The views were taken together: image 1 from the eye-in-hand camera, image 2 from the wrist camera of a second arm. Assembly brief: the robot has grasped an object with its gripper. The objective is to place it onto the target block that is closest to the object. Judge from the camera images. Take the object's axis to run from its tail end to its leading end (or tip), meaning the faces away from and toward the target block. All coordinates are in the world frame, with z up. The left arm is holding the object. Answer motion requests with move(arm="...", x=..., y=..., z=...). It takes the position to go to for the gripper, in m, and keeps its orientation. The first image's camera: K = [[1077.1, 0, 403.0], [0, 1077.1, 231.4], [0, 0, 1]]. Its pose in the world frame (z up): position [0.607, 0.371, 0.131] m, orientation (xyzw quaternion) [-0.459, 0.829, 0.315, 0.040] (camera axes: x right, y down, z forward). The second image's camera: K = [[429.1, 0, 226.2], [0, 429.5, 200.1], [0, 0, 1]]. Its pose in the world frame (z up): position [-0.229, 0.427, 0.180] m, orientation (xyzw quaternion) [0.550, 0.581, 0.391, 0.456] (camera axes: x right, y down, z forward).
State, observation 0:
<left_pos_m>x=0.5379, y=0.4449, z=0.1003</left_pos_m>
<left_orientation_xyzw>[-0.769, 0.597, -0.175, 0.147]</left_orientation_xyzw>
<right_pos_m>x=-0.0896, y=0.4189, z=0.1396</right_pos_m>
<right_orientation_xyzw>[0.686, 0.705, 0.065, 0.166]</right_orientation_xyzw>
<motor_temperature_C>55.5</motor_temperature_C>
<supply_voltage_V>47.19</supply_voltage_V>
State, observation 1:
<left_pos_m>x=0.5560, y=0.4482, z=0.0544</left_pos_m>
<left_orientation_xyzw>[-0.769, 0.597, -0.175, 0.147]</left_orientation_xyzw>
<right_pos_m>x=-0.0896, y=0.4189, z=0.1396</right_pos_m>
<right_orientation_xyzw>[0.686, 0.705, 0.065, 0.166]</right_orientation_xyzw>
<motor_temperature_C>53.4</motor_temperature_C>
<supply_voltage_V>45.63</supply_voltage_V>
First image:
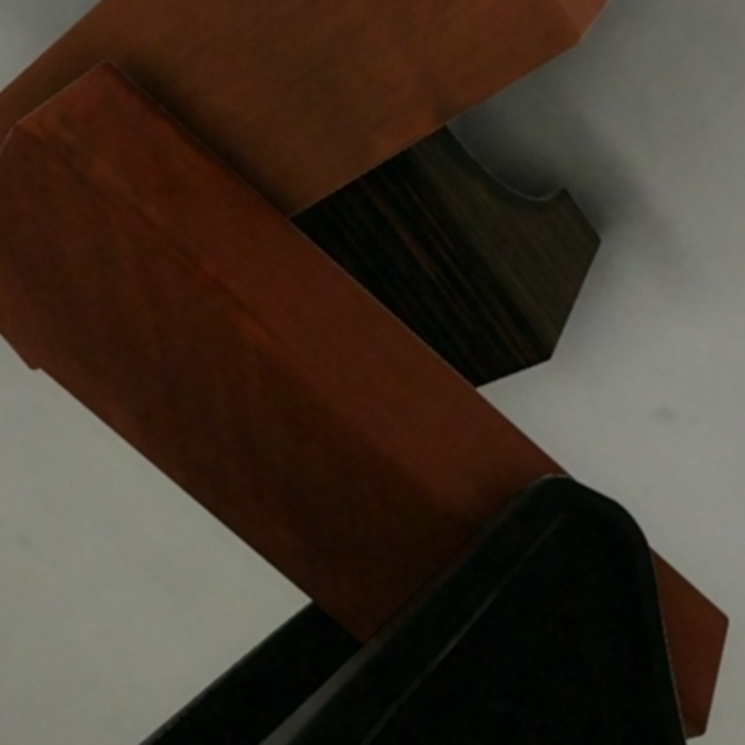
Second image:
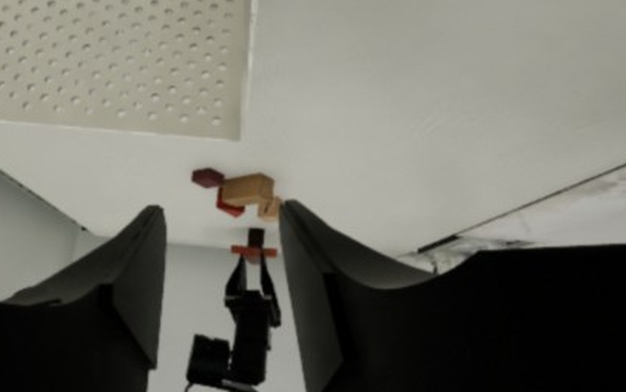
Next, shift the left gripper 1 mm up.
move(arm="left", x=0.5560, y=0.4482, z=0.0554)

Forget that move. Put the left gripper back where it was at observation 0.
move(arm="left", x=0.5379, y=0.4449, z=0.1003)
